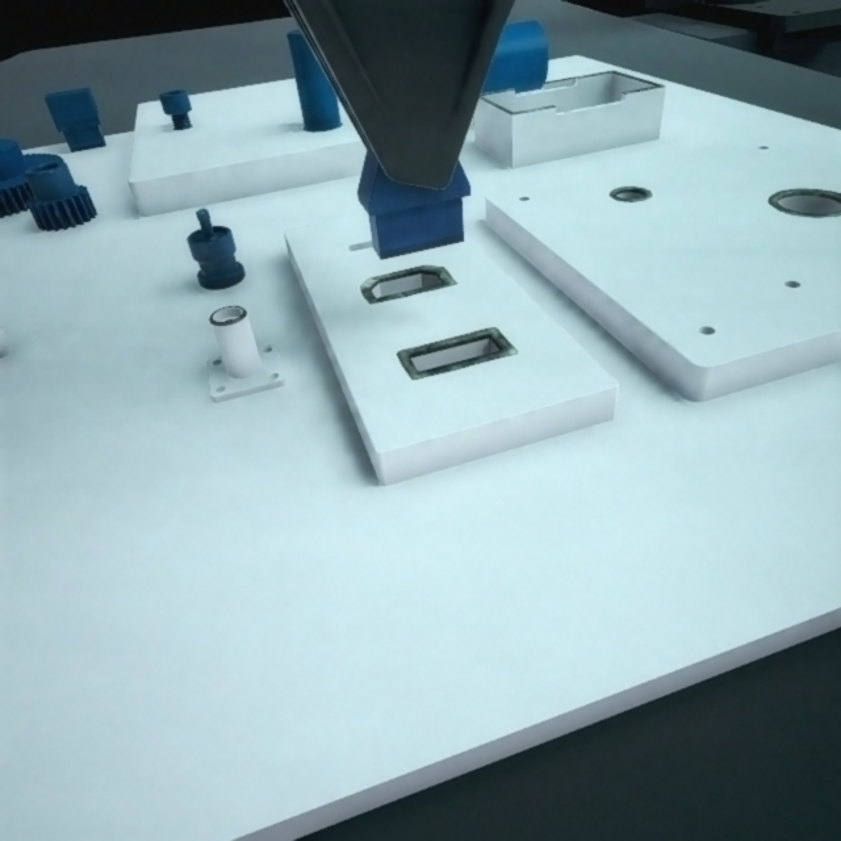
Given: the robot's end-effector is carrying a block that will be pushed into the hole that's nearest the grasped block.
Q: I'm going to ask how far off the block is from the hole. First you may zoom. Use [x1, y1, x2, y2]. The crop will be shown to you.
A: [280, 140, 560, 420]
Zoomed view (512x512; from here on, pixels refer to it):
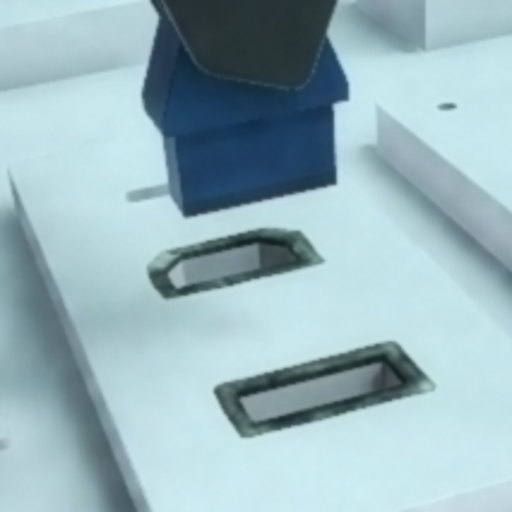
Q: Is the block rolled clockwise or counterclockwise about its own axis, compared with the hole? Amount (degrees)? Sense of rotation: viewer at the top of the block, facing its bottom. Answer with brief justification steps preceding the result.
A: Across its bottom, its midline runs from (177, 207) to (327, 174)
Matched to the hole, that would run from (177, 207) to (327, 174)
So it's rolled about 0°
So: 0°
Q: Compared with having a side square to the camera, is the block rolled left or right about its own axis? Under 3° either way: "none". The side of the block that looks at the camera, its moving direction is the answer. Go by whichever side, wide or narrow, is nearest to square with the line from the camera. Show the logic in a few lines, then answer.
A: Across its bottom, its midline runs from (177, 207) to (327, 174)
Square to the camera, that would run from (174, 198) to (332, 183)
So it's rolled about 16° right
So: right
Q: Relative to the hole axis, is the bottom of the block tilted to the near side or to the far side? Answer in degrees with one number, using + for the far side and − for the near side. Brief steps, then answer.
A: Bottom at (253, 190)
10 mm back along its center line: (245, 104)
If it were straight, that would be at (244, 104)
The difference has a component of 0.6 px to the near side
At about 3.18 px/mm, that's 0.6 / 3.18 = 0.2 mm
Its top leans asin(0.2 / 10) = 1° that way, so its bottom points to the far side
So: 1
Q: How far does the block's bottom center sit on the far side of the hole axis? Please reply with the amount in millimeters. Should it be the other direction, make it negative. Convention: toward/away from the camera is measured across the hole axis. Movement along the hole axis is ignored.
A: 11.2
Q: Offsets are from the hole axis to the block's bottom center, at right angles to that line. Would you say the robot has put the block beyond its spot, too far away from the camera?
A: Yes
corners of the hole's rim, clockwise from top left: (233, 391), (384, 352), (409, 382), (252, 423)
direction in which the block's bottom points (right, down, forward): [0.08, 0.77, 0.63]
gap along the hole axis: 20.3 mm
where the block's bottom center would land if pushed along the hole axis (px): (268, 343)
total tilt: 1°
